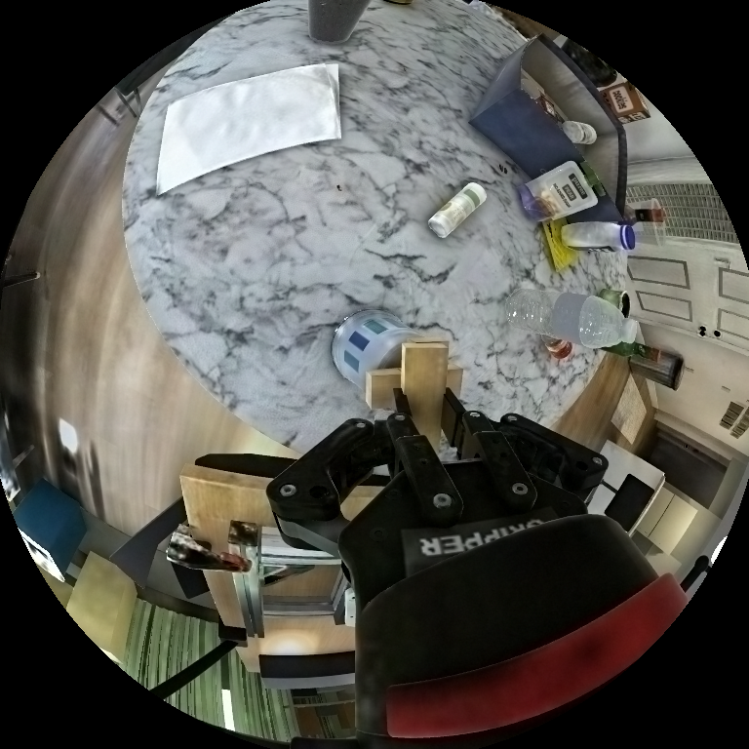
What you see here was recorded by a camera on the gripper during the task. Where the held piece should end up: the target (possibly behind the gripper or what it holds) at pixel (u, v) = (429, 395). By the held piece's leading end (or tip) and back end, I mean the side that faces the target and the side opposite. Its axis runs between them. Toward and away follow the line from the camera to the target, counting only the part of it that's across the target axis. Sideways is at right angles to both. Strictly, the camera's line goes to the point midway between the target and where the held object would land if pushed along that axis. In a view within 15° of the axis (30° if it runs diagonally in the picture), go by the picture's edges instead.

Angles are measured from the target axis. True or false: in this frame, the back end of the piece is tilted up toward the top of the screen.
False
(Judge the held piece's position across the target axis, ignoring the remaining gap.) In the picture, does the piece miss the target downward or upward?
It misses downward in the picture.
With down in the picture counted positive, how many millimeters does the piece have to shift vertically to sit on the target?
-6.7 mm
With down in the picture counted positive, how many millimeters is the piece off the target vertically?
6.7 mm
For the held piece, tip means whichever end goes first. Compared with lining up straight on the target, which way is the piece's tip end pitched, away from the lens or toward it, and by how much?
Away from the lens, 12°
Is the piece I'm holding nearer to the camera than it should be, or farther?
It's nearer than it should be.
